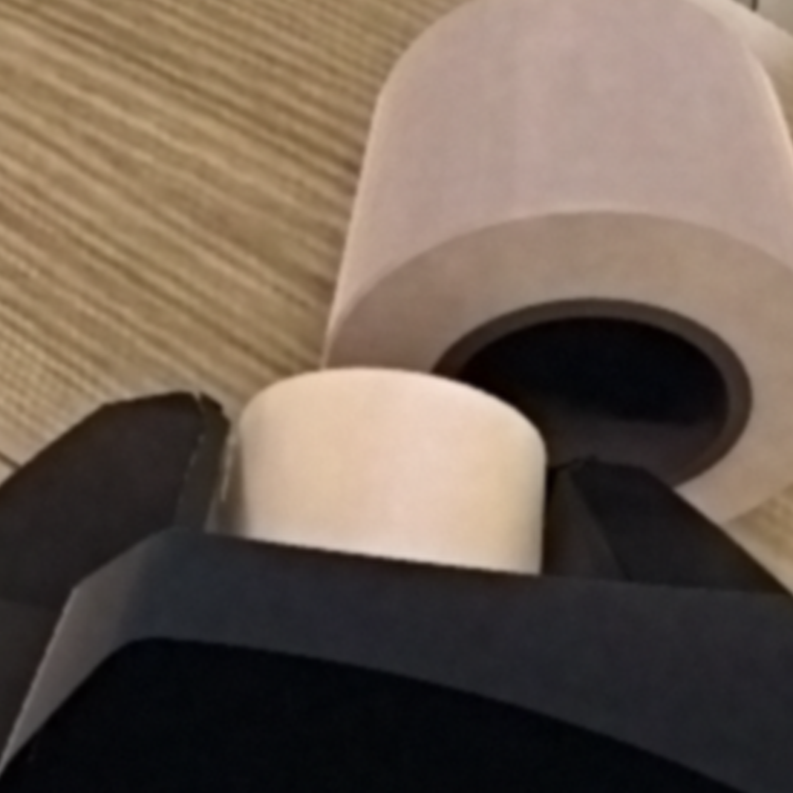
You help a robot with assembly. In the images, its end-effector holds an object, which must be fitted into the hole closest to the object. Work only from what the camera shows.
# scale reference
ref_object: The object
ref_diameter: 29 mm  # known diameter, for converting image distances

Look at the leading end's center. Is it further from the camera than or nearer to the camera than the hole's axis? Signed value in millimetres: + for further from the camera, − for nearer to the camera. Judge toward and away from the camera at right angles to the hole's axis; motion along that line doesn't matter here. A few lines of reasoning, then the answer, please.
Leading end at (392, 444), hole at (587, 415)
Gap along the axis ≈ 10.0 mm
Pushed straight in, it lands at (403, 364)
Its miss has a component of 40.8 px nearer to the camera
Scale that way ≈ 6.14 px/mm
Offset = 40.8 / 6.14 = 6.6 mm
Answer: -6.6

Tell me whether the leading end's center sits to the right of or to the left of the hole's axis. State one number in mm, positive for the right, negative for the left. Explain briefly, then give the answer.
Leading end at (392, 444), hole at (587, 415)
Gap along the axis ≈ 10.0 mm
Pushed straight in, it lands at (403, 364)
Its miss has a component of 187.5 px to the left
Scale that way ≈ 9.71 px/mm
Offset = 187.5 / 9.71 = 19.3 mm
Answer: -19.3

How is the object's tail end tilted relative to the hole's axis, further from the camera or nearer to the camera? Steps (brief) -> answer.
If it were straight, the object would be seen about 55° from end-on
It's seen about 64° from end-on
Its tail end leans 64 - 55 = 9° further from the camera, so its leading end points nearer to the camera
Answer: further

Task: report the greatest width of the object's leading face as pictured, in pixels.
305 px

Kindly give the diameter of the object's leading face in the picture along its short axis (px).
137 px

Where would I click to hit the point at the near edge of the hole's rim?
(604, 316)

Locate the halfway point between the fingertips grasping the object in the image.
(371, 539)

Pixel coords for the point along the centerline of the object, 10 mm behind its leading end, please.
(379, 543)

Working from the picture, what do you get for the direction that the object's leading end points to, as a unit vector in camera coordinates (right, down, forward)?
[0.13, -0.84, 0.53]

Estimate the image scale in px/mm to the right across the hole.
9.4

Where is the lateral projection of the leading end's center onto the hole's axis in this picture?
(588, 494)

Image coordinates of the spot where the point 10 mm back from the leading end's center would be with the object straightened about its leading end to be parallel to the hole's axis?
(379, 535)

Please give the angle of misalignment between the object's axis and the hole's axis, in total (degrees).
9°
